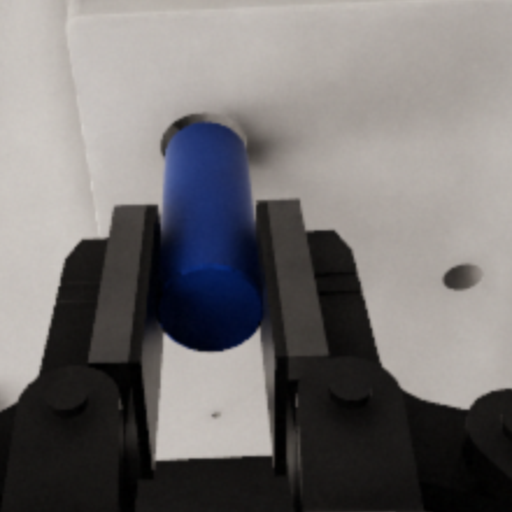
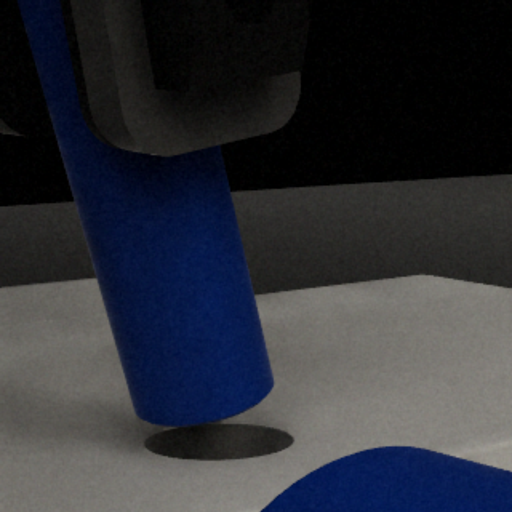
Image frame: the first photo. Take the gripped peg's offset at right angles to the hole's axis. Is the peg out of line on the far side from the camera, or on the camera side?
On the camera side, 2 mm.

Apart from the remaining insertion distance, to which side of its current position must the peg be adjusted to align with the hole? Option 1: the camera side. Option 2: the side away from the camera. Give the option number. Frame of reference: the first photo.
2

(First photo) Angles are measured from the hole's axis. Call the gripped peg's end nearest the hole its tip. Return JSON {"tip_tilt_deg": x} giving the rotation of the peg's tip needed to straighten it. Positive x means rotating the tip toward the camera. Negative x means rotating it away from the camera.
{"tip_tilt_deg": 14}

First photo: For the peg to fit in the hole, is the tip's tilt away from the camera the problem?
Yes
